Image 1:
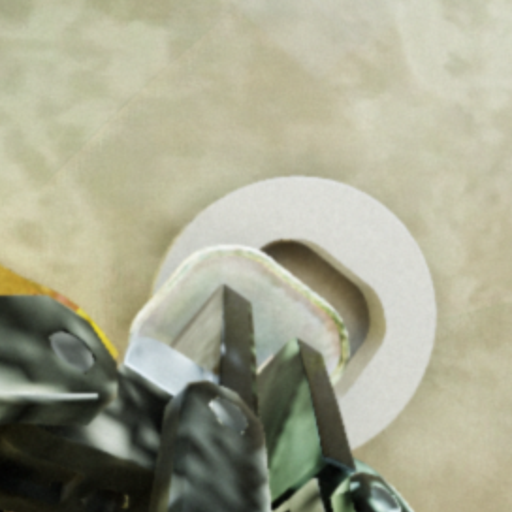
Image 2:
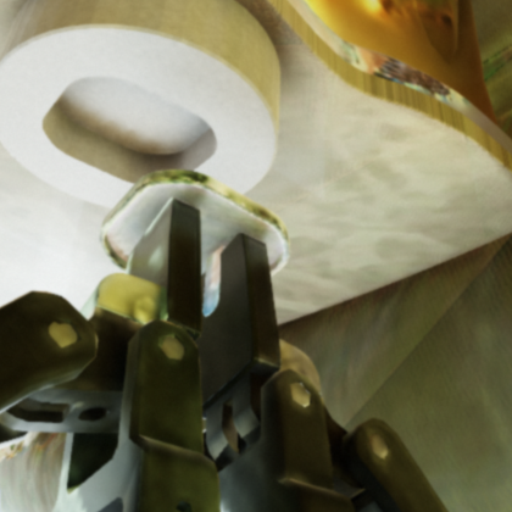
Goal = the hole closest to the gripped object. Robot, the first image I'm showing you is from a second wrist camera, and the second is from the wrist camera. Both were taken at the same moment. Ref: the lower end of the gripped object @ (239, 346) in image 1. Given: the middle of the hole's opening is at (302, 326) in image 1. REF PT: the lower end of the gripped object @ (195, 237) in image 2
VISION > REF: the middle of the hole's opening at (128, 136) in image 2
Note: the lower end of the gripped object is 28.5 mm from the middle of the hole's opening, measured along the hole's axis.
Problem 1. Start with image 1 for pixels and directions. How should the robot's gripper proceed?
Tilt the gripped object's back end 3° right and 13° up in the image, pivoting on its leading end. Move the gripped object 20.8 mm right. Then slide it straight in.
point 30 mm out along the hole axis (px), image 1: (341, 344)
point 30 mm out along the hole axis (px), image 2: (106, 236)
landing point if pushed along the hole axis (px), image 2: (207, 140)
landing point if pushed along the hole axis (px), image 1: (220, 327)
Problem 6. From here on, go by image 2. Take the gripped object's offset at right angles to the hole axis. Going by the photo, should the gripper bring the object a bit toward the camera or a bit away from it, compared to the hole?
A bit away from the camera, 4.4 mm.
